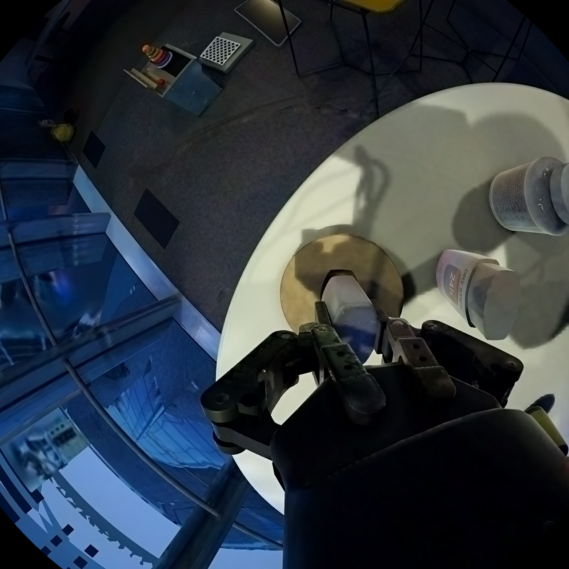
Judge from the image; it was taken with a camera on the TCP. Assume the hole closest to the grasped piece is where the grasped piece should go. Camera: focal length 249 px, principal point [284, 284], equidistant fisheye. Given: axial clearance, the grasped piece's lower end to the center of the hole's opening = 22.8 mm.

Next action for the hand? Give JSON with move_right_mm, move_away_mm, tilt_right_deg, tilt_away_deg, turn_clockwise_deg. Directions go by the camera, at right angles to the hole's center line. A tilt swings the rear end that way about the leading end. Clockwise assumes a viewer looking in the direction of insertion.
{"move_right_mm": -1.5, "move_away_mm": 3.3, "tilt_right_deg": -19, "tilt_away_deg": -7, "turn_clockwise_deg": 0}
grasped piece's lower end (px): [340, 304]
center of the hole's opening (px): [340, 299]
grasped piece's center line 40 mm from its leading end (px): [353, 337]
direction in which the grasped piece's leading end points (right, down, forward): [0.01, -0.41, 0.91]
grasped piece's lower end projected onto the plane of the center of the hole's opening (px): [343, 295]
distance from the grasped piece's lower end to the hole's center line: 3.6 mm
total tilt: 20°
